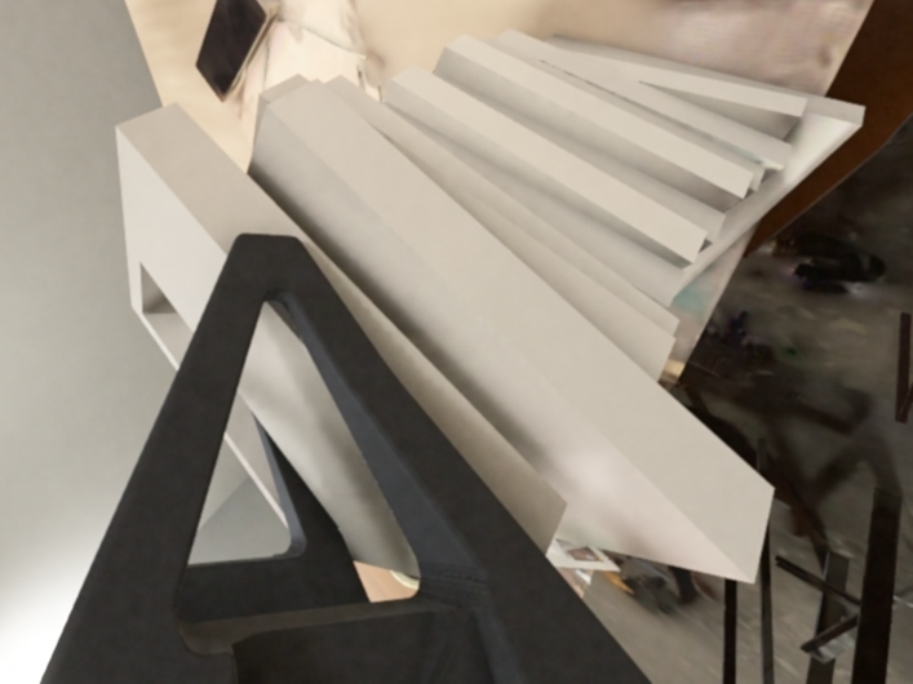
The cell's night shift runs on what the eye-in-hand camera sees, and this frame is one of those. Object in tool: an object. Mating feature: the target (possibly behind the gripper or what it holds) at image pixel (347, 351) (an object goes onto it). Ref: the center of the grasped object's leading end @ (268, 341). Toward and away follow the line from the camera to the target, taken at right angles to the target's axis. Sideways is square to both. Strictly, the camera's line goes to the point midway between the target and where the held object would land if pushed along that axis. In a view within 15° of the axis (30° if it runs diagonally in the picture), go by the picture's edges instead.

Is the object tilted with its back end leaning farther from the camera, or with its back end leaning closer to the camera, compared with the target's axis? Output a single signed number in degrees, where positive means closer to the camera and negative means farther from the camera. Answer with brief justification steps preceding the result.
If it were straight, the object would be seen about 73° from end-on
It's seen about 69° from end-on
Its back end leans 73 - 69 = 4° closer to the camera, so its leading end points farther from the camera
Final answer: 4
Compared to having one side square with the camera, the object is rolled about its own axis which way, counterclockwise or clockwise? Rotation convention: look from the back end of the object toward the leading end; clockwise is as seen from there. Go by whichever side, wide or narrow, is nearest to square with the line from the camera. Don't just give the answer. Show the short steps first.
Across its leading end, its midline runs from (168, 219) to (404, 506)
Square to the camera, that would run from (169, 212) to (395, 505)
So it's rolled about 5° counterclockwise
Final answer: Counterclockwise
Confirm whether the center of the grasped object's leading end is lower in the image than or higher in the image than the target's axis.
Higher
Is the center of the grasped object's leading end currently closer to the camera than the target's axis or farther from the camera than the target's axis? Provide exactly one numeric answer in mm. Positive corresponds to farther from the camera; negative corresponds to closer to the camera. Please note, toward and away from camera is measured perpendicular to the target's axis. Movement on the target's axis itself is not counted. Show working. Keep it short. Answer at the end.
Leading end at (268, 341), target at (347, 351)
Gap along the axis ≈ 15.1 mm
Pushed straight on, it lands at (299, 313)
Its miss has a component of 10.2 px farther from the camera
Scale that way ≈ 1.15 px/mm
Offset = 10.2 / 1.15 = 8.9 mm
Final answer: 8.9
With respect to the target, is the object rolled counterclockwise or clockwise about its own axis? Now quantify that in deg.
Counterclockwise, 4 deg
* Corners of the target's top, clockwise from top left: (264, 103), (758, 587), (398, 502), (214, 275)
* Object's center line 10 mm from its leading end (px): (247, 360)
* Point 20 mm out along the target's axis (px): (305, 396)
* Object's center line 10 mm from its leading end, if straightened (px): (246, 361)
